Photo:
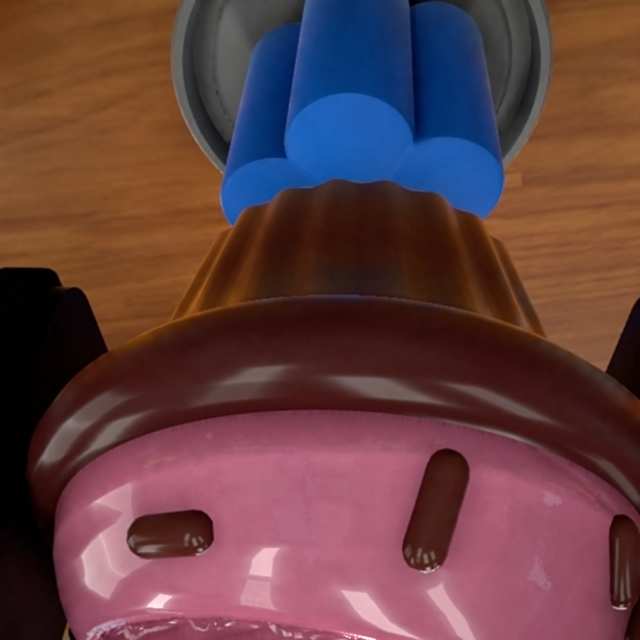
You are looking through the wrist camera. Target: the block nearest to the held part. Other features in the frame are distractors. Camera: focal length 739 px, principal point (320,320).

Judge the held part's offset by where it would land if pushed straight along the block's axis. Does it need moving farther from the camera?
Yes.
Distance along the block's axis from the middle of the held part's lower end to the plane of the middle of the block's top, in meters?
0.023 m
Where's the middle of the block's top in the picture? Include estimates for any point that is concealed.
(361,218)
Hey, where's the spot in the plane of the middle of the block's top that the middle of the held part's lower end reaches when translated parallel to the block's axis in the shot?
(362,162)
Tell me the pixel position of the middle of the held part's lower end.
(358,297)
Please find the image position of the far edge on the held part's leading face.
(354,388)
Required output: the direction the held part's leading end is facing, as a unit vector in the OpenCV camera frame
[0.07, -0.76, 0.65]
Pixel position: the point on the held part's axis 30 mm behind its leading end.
(345,574)
